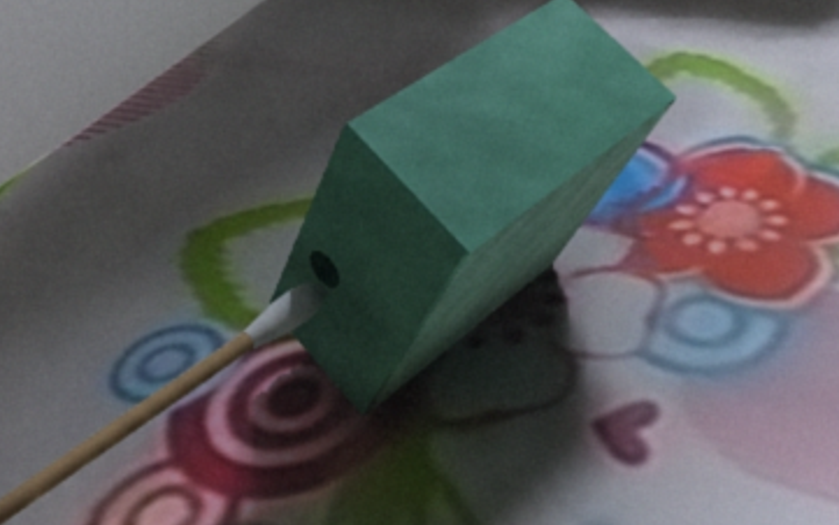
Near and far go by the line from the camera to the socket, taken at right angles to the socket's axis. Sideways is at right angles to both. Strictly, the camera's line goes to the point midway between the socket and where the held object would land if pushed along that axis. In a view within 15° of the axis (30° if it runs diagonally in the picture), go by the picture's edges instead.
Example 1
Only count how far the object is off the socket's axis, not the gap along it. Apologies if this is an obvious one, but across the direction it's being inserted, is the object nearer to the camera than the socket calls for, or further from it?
further
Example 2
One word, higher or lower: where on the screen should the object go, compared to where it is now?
higher
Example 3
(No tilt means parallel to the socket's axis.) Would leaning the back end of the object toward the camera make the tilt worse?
Yes
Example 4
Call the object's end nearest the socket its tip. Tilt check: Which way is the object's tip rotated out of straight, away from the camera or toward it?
The tip is rotated 2° away from the camera.
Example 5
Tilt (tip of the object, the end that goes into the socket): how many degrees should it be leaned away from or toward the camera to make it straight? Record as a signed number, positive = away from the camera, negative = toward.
-2°
